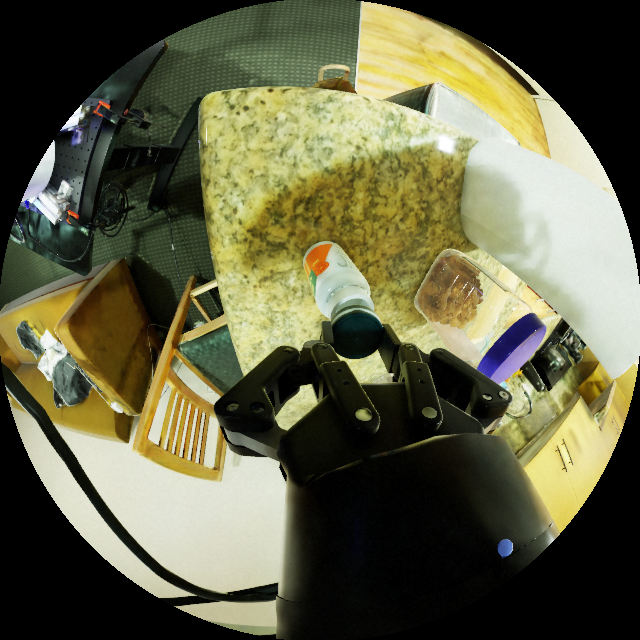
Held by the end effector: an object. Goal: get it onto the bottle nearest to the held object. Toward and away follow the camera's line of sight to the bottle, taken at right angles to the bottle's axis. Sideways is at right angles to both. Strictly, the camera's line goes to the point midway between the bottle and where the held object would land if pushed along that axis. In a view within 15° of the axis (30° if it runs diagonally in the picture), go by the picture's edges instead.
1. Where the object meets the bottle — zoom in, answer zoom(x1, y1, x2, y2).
zoom(290, 260, 390, 360)
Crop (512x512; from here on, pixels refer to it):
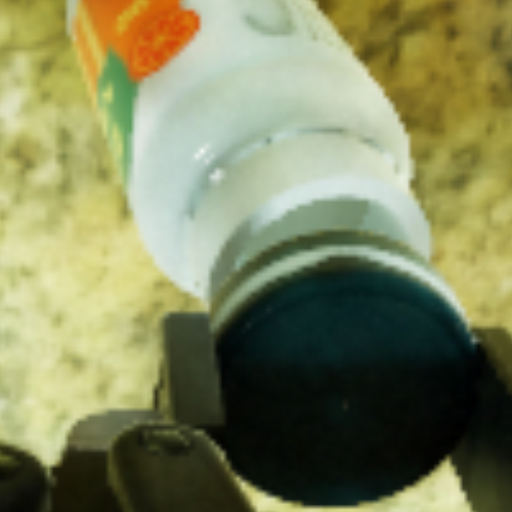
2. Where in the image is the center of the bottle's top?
(322,276)
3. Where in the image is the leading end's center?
(331,349)
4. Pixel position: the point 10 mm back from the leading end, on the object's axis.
(340,386)
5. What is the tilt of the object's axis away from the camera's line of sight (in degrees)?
33.1°
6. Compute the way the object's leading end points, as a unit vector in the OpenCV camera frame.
[0.01, -0.50, 0.87]
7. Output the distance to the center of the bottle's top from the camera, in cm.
18.3 cm
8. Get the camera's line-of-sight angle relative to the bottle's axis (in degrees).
44.3°
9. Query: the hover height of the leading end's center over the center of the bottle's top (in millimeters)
15.8 mm
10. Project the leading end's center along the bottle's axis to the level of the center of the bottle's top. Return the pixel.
(300,283)
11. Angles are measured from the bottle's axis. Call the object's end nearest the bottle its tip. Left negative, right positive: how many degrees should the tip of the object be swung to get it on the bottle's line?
-6.2°
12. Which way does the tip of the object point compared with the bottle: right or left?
Right
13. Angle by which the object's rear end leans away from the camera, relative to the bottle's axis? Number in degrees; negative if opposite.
-15.4
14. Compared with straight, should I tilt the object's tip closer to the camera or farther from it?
Closer to the camera.
